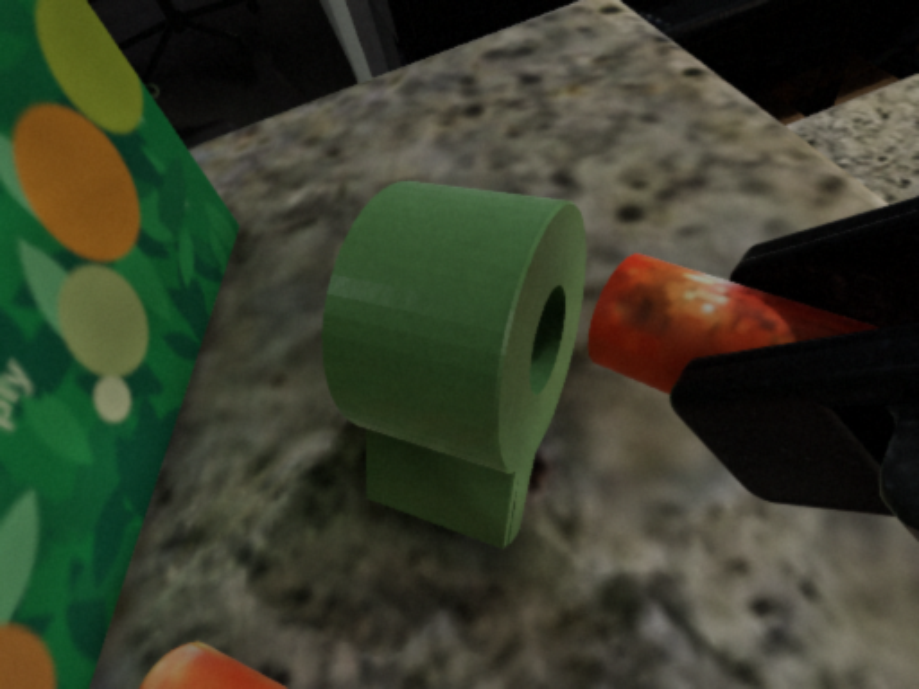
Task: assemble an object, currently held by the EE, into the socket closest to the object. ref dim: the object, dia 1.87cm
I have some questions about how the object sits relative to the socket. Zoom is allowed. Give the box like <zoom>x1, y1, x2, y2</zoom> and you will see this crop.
<zoom>390, 0, 830, 440</zoom>
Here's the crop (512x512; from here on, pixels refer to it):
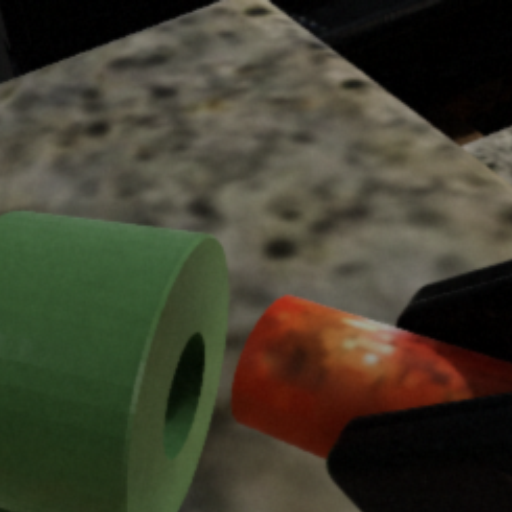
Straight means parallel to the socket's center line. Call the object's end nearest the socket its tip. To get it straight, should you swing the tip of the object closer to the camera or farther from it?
closer
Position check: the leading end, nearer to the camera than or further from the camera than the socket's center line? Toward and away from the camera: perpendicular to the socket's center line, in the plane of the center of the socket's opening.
Nearer
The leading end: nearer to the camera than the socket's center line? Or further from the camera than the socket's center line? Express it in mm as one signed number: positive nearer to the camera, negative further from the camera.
+10.7
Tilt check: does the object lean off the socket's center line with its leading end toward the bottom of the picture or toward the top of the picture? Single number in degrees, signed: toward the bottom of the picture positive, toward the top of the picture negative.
-9
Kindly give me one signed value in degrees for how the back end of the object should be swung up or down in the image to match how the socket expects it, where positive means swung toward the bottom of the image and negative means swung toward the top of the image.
-9°
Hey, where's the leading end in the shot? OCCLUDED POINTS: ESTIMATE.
[267, 361]
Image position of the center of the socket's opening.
[185, 396]
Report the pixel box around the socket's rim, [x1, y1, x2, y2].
[163, 332, 205, 459]
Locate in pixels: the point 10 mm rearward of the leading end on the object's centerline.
[337, 387]
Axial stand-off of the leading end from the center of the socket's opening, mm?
12.7 mm
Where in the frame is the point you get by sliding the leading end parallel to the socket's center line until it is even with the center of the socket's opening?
[179, 344]
